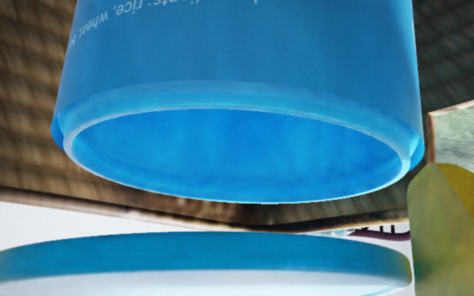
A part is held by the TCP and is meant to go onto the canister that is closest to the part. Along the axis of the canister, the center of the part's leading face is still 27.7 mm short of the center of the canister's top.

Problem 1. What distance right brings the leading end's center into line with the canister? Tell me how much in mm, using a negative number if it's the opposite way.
7.3

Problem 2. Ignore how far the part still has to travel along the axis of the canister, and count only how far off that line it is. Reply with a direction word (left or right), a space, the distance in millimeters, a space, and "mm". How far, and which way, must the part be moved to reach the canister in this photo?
right 7.3 mm

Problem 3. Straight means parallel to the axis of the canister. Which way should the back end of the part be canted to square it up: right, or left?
It should be canted left.

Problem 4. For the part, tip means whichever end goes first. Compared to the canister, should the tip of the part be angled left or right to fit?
Right.

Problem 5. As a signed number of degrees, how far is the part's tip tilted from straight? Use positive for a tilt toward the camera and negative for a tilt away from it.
-6°

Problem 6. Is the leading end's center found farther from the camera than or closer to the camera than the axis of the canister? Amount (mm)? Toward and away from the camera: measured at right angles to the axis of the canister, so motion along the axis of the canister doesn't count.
1.0 mm farther

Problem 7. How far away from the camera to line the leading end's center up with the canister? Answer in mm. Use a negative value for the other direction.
-1.0

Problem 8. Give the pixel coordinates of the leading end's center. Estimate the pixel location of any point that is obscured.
(201, 275)

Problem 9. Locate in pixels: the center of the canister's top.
(235, 172)

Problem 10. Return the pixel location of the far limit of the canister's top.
(229, 202)

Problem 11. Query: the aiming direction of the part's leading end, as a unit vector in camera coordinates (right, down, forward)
[-0.02, -0.91, 0.41]

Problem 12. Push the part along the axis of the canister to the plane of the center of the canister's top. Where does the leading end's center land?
(209, 171)

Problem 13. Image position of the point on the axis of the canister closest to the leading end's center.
(229, 276)
